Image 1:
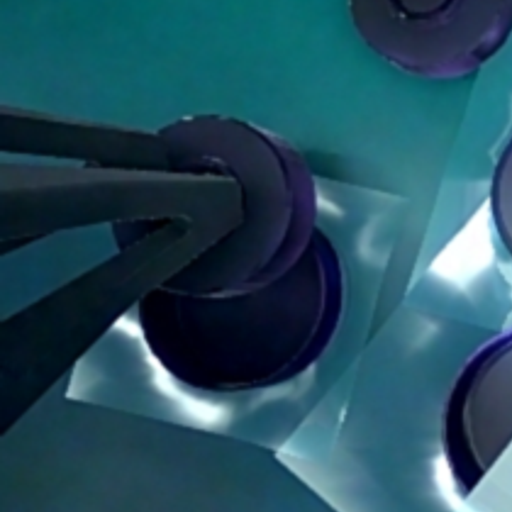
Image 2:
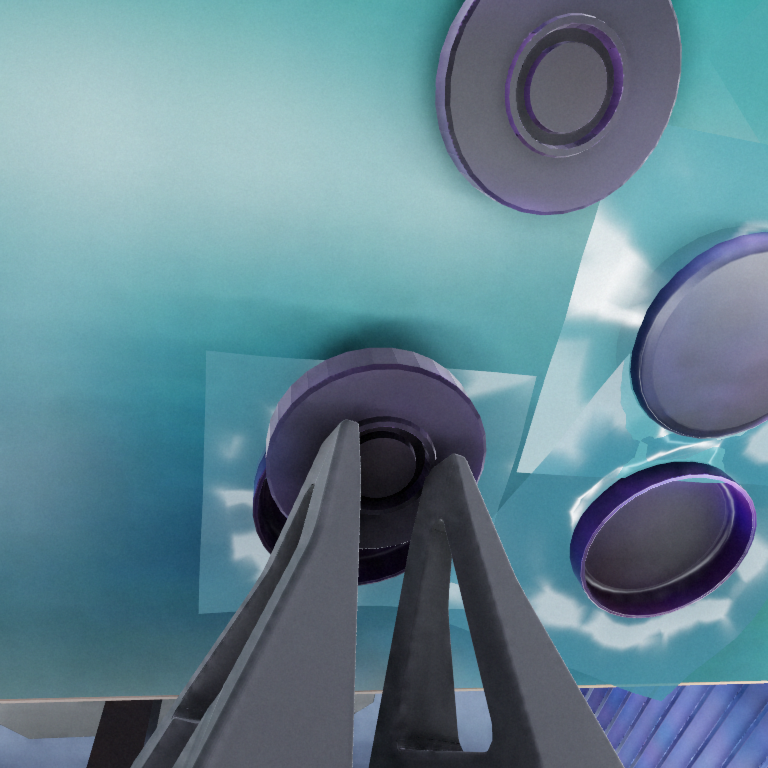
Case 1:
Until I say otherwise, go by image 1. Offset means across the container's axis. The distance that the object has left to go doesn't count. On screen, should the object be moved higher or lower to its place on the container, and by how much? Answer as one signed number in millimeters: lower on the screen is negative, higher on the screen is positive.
-27 mm
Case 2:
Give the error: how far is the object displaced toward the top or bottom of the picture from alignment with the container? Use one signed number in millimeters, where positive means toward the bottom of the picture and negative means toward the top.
-27 mm
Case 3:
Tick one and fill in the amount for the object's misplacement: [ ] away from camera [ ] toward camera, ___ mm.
Toward camera, 2 mm
